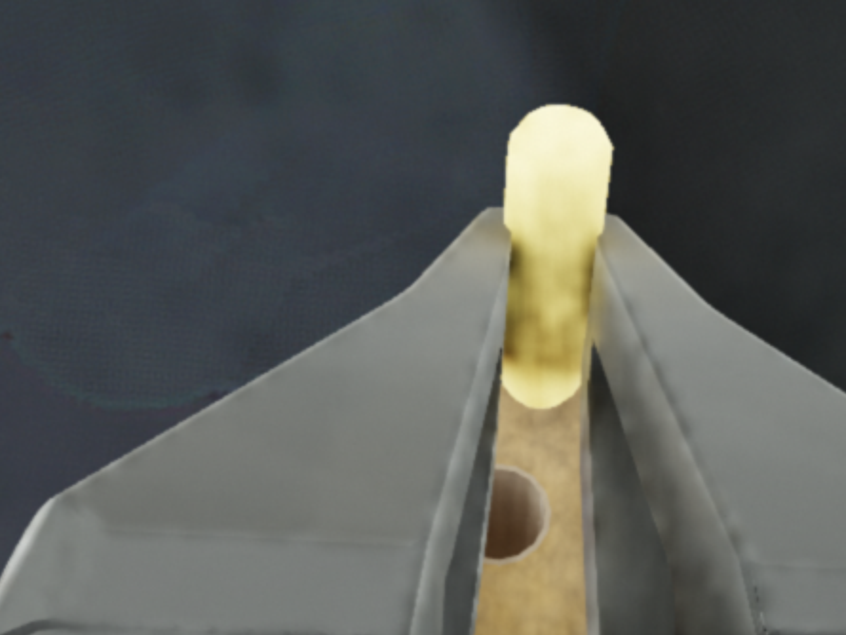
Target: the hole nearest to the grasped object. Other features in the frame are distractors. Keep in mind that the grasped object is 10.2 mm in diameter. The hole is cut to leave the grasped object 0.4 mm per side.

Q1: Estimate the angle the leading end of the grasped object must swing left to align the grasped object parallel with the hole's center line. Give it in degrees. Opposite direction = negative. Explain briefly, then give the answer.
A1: Leading end at [539, 385]
30 mm back along its center line: [556, 194]
If it were straight, that would be at [552, 194]
The difference has a component of 3.7 px right
At about 9.85 px/mm, that's 3.7 / 9.85 = 0.4 mm
Its back end leans asin(0.4 / 30) = 1° that way, so its leading end points left
So: -1
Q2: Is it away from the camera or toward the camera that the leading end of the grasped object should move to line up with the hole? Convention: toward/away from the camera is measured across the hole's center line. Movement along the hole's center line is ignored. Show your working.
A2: Leading end at [539, 385], hole at [497, 512]
Gap along the axis ≈ 14.6 mm
Pushed straight in, it lands at [534, 463]
Its miss has a component of 50.8 px away from the camera
Scale that way ≈ 7.8 px/mm
Offset = 50.8 / 7.8 = 6.5 mm
So: Toward
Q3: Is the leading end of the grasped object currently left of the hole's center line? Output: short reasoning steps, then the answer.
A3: Leading end at [539, 385], hole at [497, 512]
Gap along the axis ≈ 14.6 mm
Pushed straight in, it lands at [534, 463]
Its miss has a component of 34.1 px right
Scale that way ≈ 8.4 px/mm
Offset = 34.1 / 8.4 = 4.1 mm
So: No
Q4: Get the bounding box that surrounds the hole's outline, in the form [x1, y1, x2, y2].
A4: [449, 468, 545, 559]
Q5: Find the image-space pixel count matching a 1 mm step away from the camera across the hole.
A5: 8.1
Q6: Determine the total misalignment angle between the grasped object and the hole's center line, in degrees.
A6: 1°
